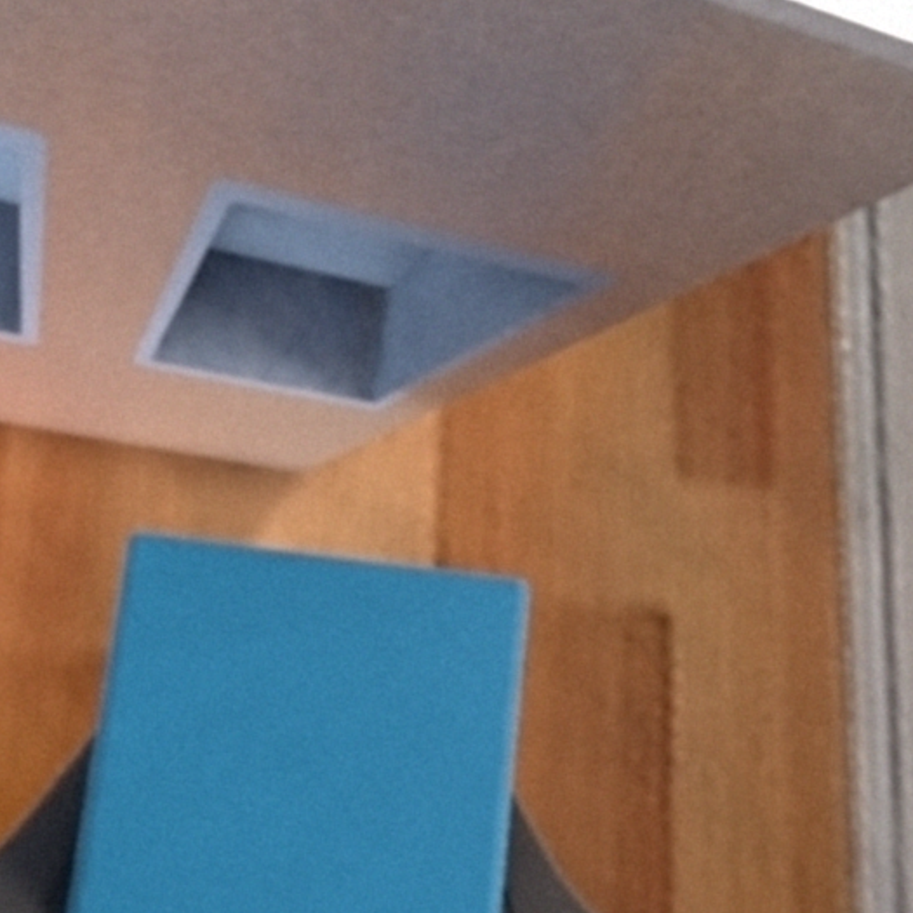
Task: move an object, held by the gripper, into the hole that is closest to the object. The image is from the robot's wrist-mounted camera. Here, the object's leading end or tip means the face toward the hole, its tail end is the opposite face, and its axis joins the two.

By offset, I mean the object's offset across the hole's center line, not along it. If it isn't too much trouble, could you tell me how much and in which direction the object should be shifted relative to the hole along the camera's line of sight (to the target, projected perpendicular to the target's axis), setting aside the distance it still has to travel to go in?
10.4 mm away from the camera
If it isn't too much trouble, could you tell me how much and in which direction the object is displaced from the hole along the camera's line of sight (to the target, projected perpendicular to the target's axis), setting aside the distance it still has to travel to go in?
10.4 mm toward the camera
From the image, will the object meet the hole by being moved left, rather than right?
Yes
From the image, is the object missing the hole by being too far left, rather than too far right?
No
